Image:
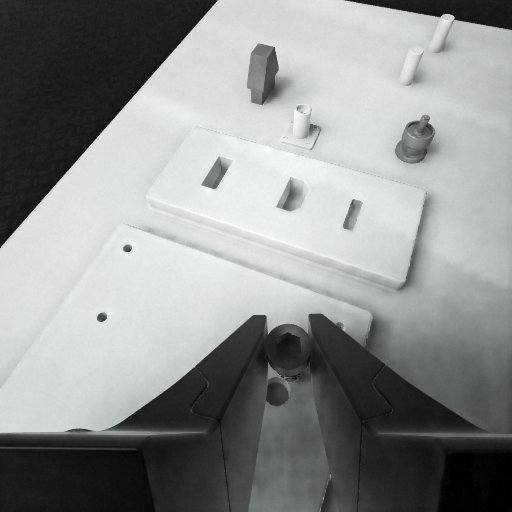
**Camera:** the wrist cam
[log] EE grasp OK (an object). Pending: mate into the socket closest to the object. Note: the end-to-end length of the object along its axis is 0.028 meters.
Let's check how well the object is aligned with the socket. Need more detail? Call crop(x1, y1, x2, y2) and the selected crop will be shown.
crop(210, 290, 340, 420)
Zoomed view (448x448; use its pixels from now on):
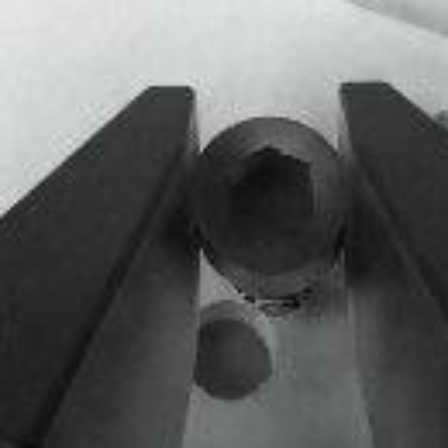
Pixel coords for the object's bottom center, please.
(273, 273)
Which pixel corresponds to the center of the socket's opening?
(229, 348)
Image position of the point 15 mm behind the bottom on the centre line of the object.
(271, 234)
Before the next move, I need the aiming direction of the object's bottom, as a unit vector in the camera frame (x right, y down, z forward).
[0.09, 0.50, 0.86]
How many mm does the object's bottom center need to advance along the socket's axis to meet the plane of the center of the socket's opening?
Can't tell exactly from nearly end-on: about 0 to 11 mm. A side view would help.
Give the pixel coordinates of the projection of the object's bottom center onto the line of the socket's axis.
(229, 346)
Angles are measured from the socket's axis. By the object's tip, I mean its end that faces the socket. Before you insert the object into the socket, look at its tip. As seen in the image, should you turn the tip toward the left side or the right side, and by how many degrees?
The left side, 4 degrees
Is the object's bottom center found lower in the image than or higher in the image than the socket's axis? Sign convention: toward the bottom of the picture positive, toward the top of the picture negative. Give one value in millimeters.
-6.8
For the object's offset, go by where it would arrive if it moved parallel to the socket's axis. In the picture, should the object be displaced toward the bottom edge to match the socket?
Yes
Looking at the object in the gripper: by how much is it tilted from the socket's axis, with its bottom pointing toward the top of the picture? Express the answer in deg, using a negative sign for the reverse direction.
0
